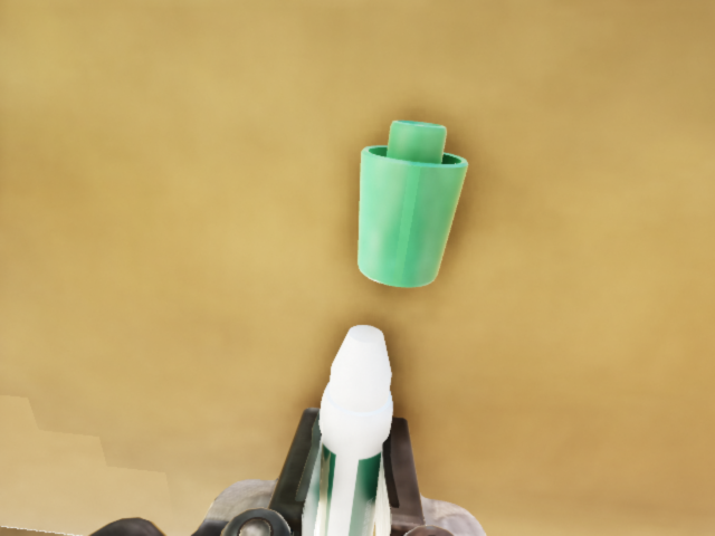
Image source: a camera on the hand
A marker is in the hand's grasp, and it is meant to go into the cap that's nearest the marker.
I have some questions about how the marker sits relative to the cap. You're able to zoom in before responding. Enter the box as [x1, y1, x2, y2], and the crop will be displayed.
[80, 186, 430, 536]
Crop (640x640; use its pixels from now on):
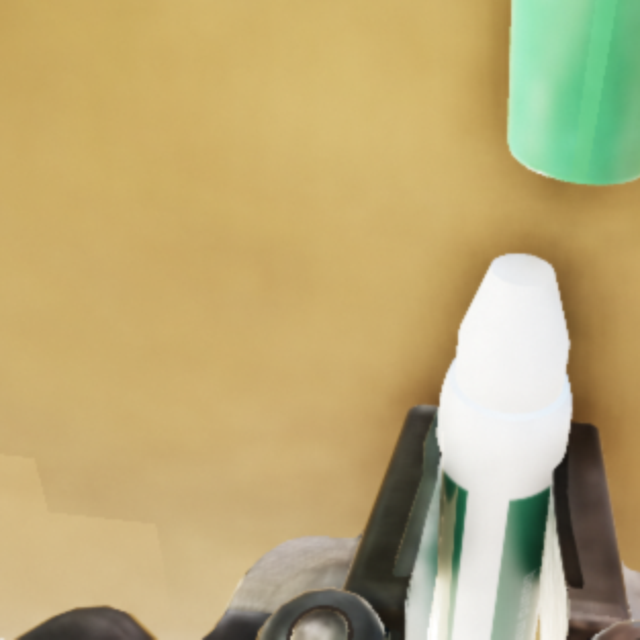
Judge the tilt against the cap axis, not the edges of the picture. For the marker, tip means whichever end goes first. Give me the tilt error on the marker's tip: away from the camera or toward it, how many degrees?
Away from the camera, 3.9°
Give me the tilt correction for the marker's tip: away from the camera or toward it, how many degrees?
Toward the camera, 3.9°
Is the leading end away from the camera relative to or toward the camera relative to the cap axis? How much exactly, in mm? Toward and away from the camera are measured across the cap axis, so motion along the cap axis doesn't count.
Away, 2.3 mm
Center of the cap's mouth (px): (579, 151)
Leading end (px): (522, 269)
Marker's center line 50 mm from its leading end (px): (485, 561)
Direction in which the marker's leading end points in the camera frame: [0.10, -0.93, -0.35]
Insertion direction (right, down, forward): [0.10, -0.91, -0.41]
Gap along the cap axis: 18.0 mm
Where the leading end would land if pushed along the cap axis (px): (539, 138)
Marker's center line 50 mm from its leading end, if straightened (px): (488, 541)
